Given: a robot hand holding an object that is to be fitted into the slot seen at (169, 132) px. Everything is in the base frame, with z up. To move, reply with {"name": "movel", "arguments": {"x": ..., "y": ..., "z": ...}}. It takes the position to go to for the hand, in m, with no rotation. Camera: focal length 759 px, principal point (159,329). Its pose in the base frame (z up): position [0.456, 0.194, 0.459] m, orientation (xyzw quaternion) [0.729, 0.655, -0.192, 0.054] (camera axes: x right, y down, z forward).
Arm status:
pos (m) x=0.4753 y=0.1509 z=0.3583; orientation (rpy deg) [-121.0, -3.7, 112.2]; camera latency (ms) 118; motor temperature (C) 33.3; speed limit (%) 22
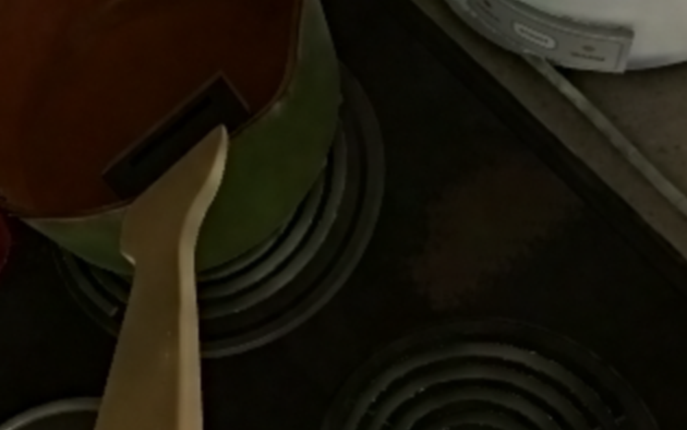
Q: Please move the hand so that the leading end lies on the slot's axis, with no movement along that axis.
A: {"name": "movel", "arguments": {"x": 0.4756, "y": 0.1426, "z": 0.3599}}

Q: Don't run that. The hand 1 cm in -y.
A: {"name": "movel", "arguments": {"x": 0.4753, "y": 0.1409, "z": 0.3583}}
